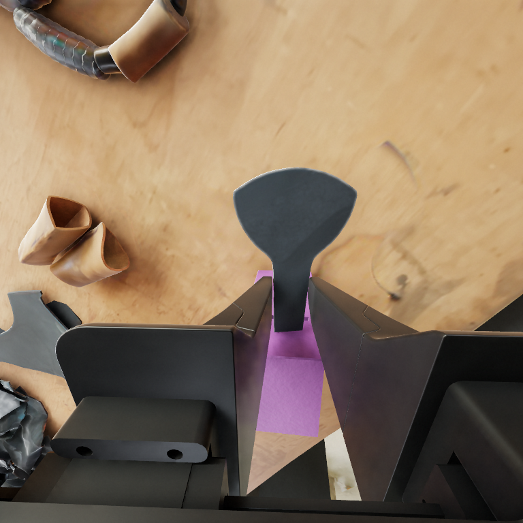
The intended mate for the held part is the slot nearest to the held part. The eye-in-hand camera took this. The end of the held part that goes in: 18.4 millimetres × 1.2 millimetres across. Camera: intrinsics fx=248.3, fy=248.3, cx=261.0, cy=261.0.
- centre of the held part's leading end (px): (288, 330)
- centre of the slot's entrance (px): (288, 317)
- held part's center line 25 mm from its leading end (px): (290, 284)
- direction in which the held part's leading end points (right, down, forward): [-0.01, 0.93, 0.37]
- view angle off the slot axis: 55°
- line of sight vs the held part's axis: 53°
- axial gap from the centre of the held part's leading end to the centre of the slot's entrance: 1 mm
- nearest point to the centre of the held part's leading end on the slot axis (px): (288, 316)
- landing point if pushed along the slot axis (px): (288, 332)

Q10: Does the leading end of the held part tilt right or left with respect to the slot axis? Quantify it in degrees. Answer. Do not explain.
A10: left, 2°

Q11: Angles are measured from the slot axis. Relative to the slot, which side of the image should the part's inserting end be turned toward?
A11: Right

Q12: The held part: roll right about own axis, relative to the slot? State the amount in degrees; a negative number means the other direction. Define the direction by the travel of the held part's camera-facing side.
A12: 13

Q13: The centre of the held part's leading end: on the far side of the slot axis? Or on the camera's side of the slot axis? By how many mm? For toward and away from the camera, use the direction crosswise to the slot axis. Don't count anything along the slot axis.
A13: camera's side, 11 mm

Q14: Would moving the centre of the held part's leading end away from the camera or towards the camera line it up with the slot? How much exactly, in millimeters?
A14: away, 11 mm

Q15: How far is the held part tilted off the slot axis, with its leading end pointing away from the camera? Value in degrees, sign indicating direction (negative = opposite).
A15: -1

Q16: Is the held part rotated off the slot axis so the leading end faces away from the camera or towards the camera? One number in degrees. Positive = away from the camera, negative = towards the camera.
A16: -1

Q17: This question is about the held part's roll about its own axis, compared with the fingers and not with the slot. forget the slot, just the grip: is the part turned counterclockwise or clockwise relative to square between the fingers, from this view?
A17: counterclockwise

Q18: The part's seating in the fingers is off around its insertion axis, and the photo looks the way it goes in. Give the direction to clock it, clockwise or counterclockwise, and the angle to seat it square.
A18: clockwise, 8°
